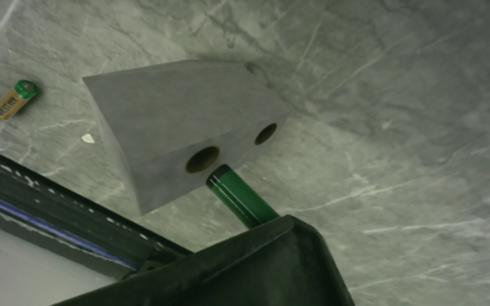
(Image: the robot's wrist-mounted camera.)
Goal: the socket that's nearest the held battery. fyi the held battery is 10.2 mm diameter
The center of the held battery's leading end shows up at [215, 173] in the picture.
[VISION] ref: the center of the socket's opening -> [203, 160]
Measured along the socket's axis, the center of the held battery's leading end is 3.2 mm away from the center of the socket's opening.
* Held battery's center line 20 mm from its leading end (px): [258, 216]
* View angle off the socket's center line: 63 degrees
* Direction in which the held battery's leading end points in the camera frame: [-0.72, -0.66, 0.22]
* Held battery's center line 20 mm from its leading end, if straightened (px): [251, 222]
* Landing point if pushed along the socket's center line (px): [210, 166]
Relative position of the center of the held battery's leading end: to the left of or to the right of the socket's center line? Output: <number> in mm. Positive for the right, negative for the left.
+0.5
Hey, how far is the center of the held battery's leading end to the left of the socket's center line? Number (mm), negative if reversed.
-0.5
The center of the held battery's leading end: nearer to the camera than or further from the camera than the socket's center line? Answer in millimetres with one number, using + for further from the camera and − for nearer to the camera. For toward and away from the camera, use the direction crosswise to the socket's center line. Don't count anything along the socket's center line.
+7.2
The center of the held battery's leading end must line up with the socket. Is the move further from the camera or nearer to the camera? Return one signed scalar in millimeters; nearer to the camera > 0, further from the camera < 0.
+7.2
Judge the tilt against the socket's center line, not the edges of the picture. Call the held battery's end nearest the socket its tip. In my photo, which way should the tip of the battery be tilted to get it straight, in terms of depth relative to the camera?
Away from the camera
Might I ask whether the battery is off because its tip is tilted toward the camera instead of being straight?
Yes
